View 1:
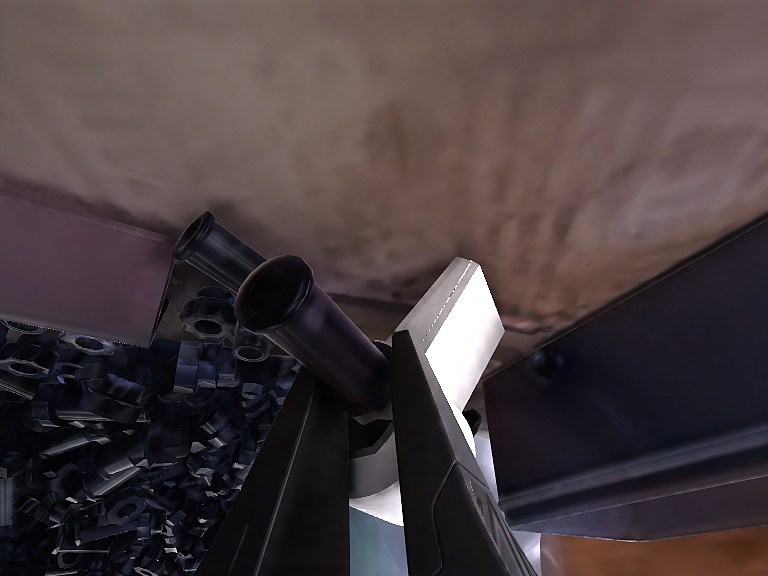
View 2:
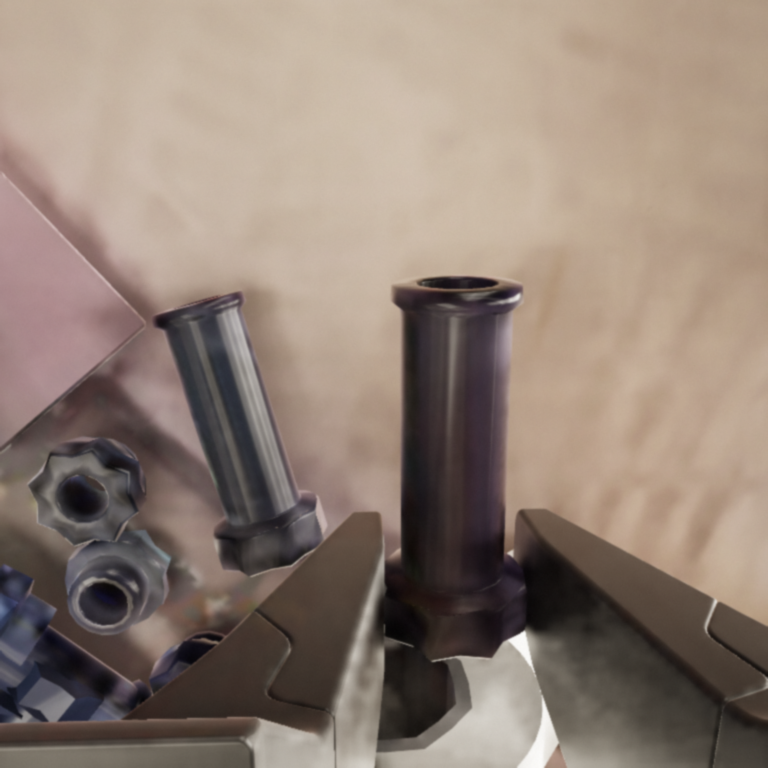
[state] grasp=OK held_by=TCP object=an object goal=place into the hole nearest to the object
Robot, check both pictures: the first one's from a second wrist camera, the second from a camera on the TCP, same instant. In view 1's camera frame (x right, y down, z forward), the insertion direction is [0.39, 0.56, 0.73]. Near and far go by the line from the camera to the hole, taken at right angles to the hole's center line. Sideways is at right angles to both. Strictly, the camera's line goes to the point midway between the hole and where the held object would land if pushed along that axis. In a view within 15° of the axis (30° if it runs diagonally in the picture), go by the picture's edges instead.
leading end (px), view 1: [377, 387]
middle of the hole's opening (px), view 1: [358, 411]
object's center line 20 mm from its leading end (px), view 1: [340, 353]
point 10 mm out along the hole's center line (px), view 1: [341, 398]
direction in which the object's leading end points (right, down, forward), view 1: [0.40, 0.55, 0.73]
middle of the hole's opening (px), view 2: [379, 685]
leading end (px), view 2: [451, 620]
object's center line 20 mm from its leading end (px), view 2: [453, 484]
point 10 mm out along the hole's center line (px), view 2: [380, 621]
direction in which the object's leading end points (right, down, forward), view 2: [0.01, 0.96, 0.28]
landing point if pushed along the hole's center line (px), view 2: [449, 677]
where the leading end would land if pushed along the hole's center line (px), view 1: [391, 400]

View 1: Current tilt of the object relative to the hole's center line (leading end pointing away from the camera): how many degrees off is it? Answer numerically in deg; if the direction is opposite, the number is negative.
0

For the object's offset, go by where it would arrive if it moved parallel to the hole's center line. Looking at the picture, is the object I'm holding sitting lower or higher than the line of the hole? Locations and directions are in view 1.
higher

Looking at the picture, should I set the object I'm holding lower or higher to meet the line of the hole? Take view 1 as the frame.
lower

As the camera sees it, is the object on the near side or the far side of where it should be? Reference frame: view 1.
the near side

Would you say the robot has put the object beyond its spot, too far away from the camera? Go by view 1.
No

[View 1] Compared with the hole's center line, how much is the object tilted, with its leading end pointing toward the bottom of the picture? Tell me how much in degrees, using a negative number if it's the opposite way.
-1

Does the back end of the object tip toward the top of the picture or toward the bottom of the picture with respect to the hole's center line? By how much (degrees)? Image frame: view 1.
1° down
